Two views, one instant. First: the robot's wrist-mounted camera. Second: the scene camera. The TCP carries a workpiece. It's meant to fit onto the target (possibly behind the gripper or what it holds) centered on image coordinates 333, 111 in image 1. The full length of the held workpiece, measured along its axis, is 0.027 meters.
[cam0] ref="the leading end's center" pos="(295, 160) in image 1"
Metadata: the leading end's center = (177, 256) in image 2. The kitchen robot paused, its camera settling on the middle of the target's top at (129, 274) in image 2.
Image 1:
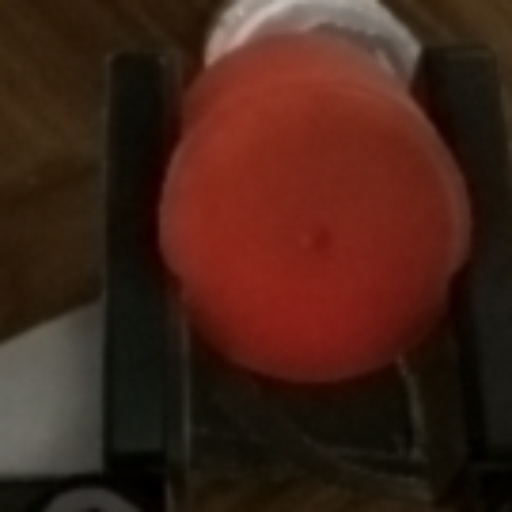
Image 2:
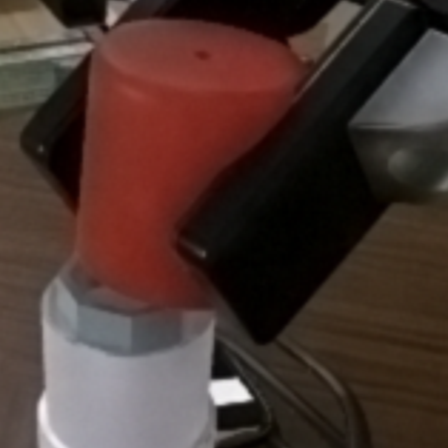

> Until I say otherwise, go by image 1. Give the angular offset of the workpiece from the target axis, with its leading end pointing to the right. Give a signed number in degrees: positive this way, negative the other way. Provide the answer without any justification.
0
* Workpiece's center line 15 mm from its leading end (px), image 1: (305, 201)
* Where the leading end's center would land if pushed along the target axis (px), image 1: (292, 155)
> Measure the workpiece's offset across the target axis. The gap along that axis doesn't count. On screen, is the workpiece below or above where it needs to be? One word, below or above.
below
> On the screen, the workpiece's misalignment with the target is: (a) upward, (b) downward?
(b) downward
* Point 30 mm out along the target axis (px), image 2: (131, 53)
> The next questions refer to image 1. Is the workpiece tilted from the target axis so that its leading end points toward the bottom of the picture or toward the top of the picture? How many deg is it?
Up, 6°
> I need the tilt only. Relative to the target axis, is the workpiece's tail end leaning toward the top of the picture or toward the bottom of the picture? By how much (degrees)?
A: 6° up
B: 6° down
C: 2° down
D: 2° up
B
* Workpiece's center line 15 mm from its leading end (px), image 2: (192, 148)
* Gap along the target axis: 3.4 mm
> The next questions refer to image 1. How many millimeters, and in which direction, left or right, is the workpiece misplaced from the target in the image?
4.3 mm, left
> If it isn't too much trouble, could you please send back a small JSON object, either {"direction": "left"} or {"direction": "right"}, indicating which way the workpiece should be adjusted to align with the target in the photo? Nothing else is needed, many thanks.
{"direction": "right"}
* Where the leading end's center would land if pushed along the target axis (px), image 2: (176, 277)
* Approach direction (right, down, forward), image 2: [-0.05, 0.74, 0.67]
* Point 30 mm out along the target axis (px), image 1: (373, 152)
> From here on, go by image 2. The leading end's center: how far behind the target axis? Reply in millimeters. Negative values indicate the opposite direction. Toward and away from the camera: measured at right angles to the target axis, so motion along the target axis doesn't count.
-0.3
